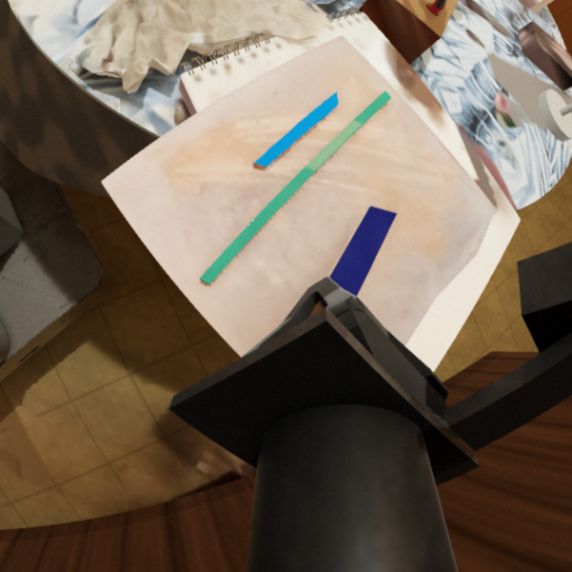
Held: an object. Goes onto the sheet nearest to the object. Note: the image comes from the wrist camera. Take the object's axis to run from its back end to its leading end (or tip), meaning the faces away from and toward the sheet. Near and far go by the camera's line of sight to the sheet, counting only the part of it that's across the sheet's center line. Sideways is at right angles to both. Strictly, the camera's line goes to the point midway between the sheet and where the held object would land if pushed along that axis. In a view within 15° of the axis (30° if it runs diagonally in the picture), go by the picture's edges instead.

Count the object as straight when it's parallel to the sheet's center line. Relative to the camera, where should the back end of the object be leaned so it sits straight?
Toward the camera
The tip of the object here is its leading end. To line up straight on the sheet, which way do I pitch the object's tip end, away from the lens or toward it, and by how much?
Away from the lens, 18.9°
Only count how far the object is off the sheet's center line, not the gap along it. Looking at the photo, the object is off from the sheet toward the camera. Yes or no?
Yes
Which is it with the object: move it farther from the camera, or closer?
Move it farther from the camera, 28.4 mm.
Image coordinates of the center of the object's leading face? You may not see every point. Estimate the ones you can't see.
(359, 250)
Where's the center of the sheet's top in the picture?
(347, 202)
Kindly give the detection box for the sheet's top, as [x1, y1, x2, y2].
[90, 30, 498, 448]
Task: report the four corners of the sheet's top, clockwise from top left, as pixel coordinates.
(90, 188), (352, 30), (498, 214), (342, 448)
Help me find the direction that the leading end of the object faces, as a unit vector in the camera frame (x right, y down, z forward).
[-0.73, 0.30, 0.61]
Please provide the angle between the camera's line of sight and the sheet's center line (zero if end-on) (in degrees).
33.2 degrees
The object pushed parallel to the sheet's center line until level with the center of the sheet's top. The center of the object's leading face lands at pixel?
(337, 258)
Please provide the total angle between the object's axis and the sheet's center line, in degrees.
19.0 degrees
